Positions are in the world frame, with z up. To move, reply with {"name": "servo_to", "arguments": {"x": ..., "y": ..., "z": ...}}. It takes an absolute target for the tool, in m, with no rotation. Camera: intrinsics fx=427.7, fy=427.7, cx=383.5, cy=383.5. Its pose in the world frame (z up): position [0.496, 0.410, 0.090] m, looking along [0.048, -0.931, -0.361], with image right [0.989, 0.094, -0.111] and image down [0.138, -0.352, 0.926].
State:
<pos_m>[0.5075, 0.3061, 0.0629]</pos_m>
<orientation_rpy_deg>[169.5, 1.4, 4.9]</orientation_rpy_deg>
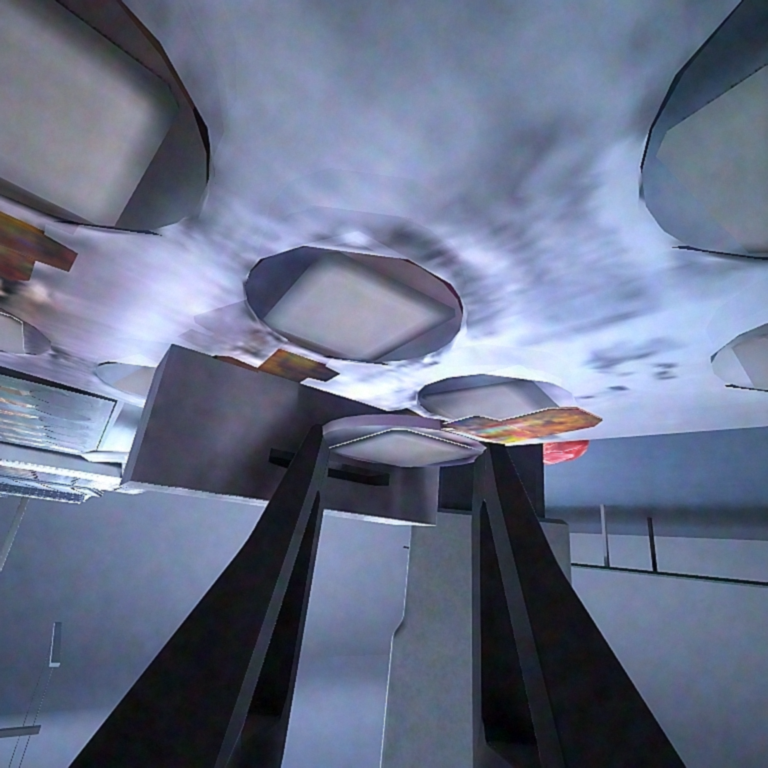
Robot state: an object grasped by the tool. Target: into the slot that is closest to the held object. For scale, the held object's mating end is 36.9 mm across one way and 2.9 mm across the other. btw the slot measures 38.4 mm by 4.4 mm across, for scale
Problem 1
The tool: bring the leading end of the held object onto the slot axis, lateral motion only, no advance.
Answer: {"name": "servo_to", "arguments": {"x": 0.5017, "y": 0.3095, "z": 0.0681}}
